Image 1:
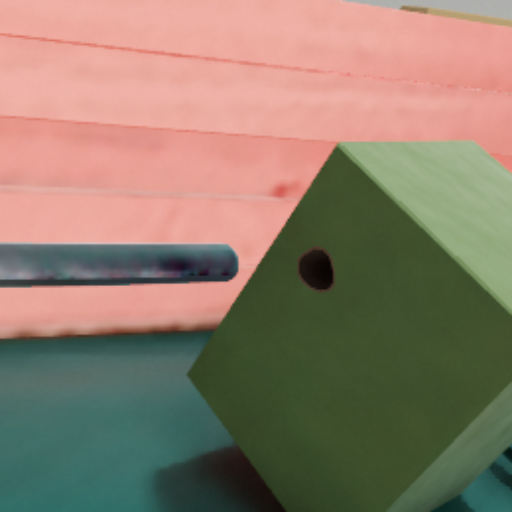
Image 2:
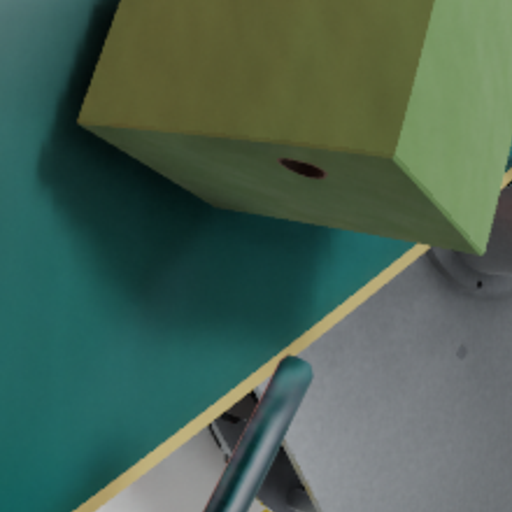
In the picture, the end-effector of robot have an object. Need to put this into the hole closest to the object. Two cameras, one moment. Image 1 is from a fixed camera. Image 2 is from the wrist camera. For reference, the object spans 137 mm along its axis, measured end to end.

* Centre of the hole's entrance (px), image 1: (315, 271)
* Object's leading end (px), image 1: (231, 262)
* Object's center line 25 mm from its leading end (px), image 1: (70, 263)
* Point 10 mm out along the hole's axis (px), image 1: (277, 278)
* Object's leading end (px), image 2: (300, 361)
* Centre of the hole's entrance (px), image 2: (301, 168)
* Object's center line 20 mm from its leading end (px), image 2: (240, 485)
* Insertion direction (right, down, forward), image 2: [0.30, -0.95, 0.04]
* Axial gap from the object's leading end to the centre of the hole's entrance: 28.0 mm
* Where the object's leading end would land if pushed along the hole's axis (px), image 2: (354, 180)
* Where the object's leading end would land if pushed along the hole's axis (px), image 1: (349, 245)
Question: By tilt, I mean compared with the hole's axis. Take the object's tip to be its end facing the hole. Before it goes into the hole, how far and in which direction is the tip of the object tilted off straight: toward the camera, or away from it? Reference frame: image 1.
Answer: 10° toward the camera
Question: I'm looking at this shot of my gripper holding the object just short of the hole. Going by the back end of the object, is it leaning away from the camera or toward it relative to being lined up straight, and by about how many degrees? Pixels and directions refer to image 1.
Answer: Away from the camera, 10°
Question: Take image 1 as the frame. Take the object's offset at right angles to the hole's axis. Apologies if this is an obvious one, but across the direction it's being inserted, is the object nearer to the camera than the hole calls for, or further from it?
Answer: nearer
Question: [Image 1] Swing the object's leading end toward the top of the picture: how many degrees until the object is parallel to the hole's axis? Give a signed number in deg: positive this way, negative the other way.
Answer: 7
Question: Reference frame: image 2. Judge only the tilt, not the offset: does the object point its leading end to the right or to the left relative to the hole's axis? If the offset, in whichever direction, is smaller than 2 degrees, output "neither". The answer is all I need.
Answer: Right
